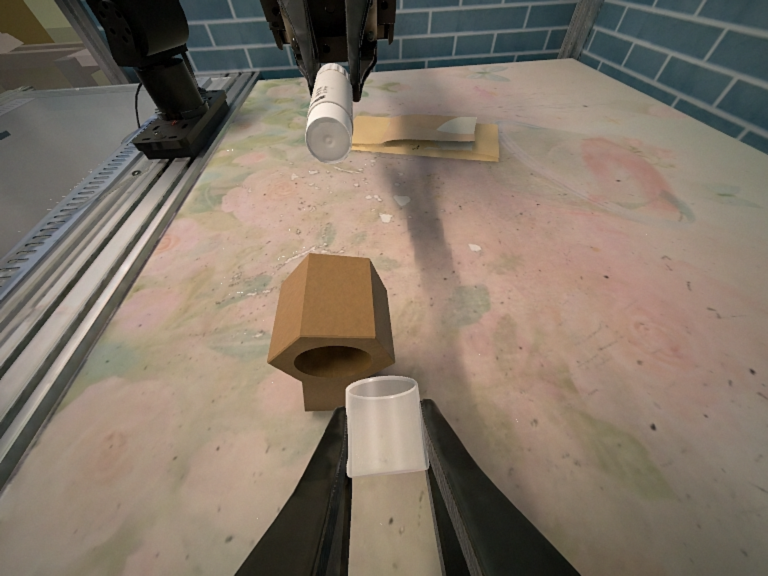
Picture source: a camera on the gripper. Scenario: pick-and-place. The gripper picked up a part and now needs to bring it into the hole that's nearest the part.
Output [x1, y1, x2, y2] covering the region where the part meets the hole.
[230, 200, 560, 530]
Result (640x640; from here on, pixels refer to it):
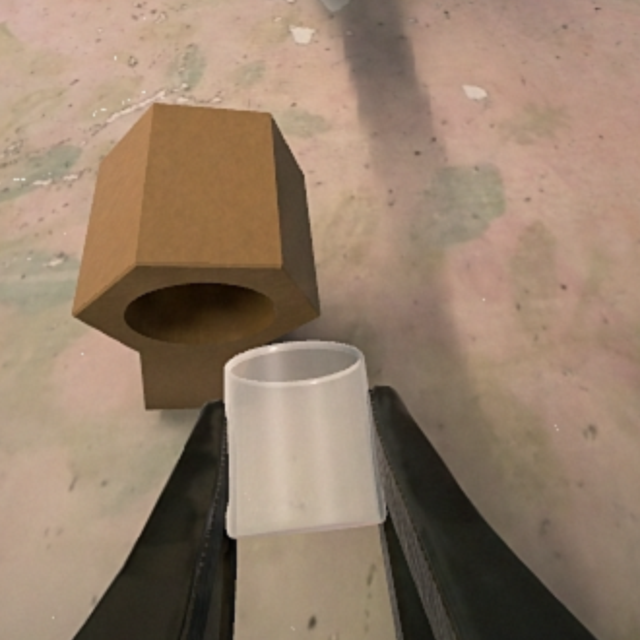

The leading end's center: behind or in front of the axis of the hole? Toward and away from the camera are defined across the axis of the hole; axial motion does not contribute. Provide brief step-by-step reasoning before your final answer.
Leading end at (294, 363), hole at (202, 316)
Gap along the axis ≈ 13.2 mm
Pushed straight in, it lands at (288, 296)
Its miss has a component of 15.2 px toward the viewer
Scale that way ≈ 2.04 px/mm
Offset = 15.2 / 2.04 = 7.5 mm
Answer: in front

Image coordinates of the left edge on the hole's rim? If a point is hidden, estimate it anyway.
(124, 321)

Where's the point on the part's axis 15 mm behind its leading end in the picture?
(301, 455)

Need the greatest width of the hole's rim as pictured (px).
154

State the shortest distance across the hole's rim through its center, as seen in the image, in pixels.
61

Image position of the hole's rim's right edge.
(277, 312)

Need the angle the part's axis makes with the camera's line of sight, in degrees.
74

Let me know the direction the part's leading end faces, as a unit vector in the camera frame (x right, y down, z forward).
[-0.08, -0.81, 0.59]

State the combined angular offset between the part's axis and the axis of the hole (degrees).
2
